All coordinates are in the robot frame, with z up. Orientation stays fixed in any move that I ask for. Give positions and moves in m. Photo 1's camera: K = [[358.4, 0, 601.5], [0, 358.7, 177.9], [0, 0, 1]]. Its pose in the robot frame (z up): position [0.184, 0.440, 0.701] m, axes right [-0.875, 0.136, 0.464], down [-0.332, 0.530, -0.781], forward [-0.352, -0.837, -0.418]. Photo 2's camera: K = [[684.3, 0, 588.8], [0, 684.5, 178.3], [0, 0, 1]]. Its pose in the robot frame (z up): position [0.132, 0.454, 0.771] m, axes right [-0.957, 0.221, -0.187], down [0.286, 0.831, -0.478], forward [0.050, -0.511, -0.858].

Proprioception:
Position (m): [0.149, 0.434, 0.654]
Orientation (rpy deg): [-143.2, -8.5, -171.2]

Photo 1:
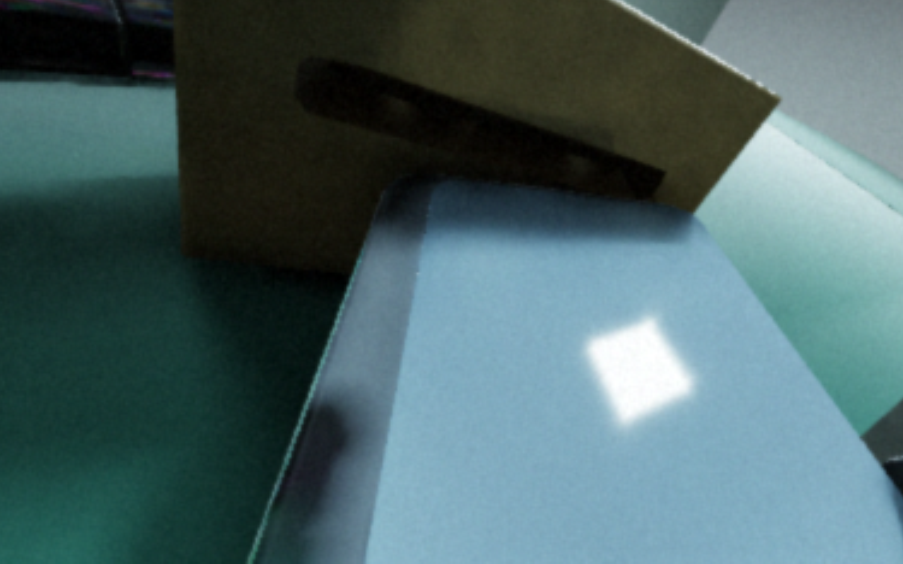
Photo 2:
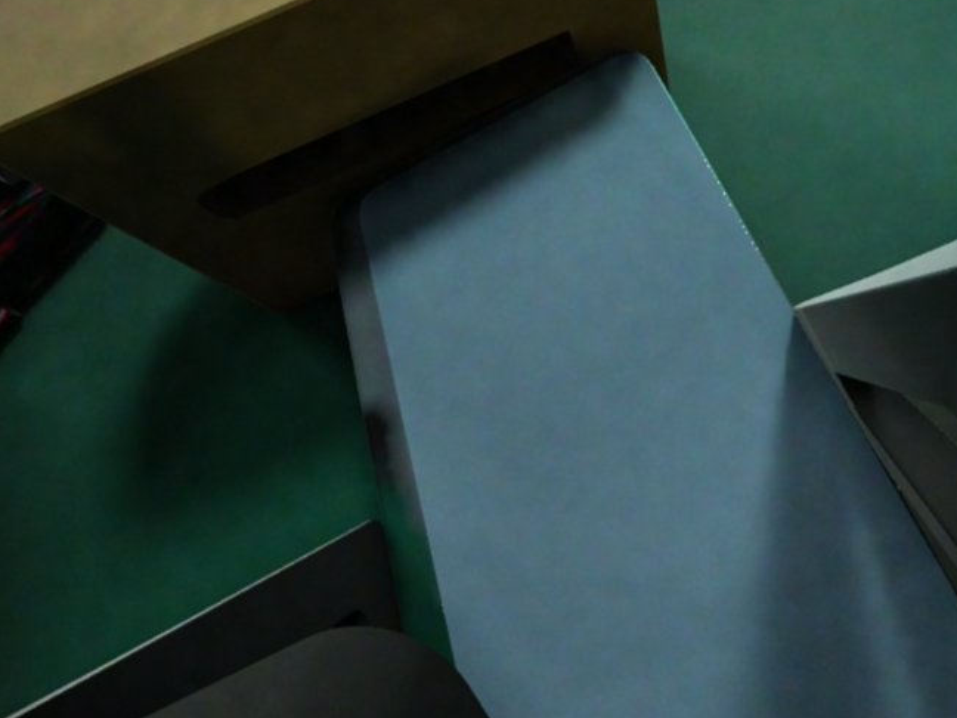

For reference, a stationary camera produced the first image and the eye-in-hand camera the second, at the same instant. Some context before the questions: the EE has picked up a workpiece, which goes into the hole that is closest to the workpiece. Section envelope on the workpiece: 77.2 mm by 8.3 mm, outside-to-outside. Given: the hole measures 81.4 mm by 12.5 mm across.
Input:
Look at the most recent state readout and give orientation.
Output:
[-143.2, -8.5, -171.2]
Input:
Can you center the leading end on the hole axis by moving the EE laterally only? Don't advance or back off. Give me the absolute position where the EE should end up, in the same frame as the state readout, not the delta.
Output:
[0.164, 0.436, 0.665]
